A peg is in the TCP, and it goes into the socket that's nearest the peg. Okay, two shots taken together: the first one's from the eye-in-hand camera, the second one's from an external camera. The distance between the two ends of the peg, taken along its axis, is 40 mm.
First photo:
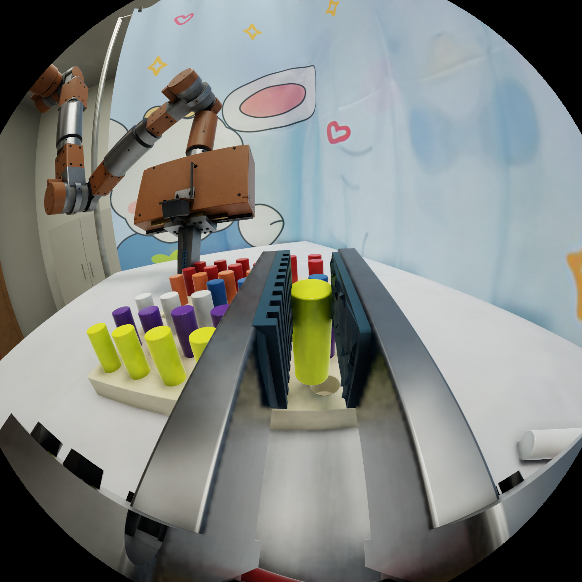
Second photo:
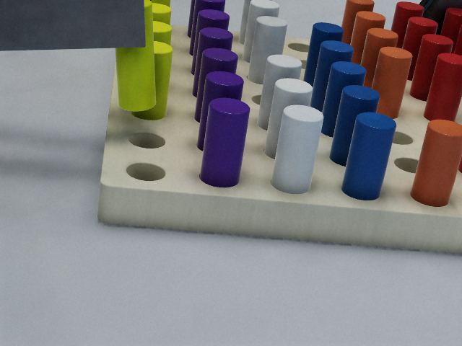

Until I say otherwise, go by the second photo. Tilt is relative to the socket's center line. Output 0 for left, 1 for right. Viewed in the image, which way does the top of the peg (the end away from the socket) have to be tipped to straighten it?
1
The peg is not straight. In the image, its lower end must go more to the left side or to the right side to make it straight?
left
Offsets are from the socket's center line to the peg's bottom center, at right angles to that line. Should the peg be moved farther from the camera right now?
No
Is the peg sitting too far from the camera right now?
Yes
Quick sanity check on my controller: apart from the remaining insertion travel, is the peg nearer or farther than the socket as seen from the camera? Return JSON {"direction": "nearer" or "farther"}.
{"direction": "farther"}
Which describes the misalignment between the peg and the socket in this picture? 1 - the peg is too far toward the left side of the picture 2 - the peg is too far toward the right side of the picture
1
